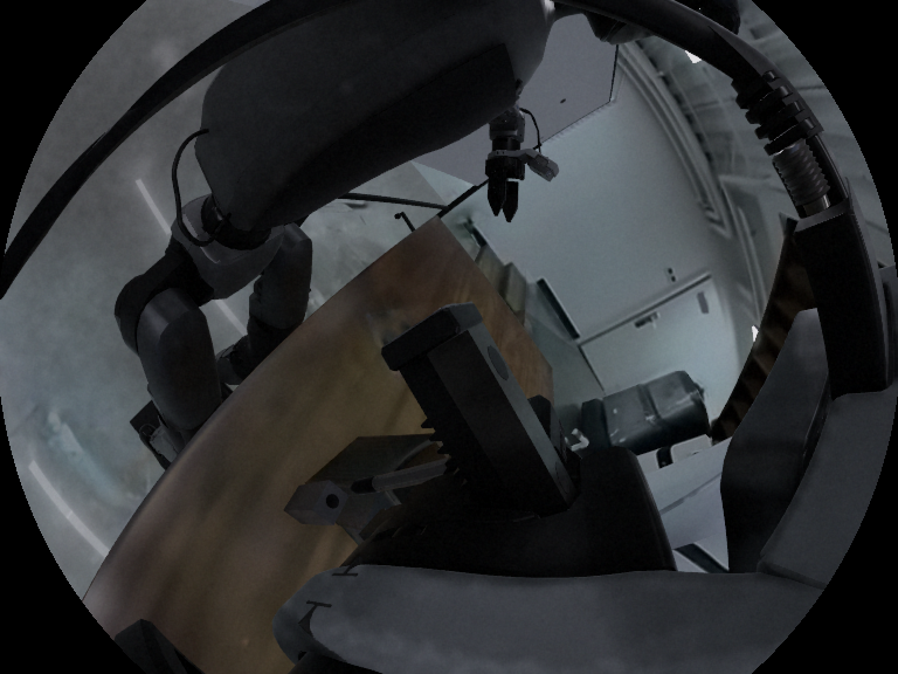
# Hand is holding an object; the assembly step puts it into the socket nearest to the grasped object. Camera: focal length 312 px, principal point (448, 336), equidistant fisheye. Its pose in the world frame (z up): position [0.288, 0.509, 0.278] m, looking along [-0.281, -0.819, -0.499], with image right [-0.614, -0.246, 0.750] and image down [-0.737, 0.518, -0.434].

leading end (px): (351, 488)

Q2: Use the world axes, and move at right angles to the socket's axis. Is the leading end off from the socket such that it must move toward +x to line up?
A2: no

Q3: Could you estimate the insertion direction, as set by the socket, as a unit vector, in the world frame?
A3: [0.00, 0.00, -1.00]
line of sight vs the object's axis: 32°

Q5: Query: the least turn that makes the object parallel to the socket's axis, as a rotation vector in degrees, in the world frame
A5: [0, -1, 0]
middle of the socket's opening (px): (332, 501)

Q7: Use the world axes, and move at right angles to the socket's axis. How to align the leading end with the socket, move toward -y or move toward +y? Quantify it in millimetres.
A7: 3.8 mm +y

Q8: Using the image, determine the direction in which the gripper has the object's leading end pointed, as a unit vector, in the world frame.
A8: [-0.02, 0.00, -1.00]
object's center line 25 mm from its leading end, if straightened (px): (373, 484)

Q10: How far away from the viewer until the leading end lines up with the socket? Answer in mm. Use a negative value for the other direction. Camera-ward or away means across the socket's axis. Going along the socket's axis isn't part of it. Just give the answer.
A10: 2.6
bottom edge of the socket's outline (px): (333, 508)

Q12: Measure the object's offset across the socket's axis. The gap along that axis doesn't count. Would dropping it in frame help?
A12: Yes

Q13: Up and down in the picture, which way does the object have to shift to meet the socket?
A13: Down
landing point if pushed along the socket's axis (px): (327, 492)
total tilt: 1°
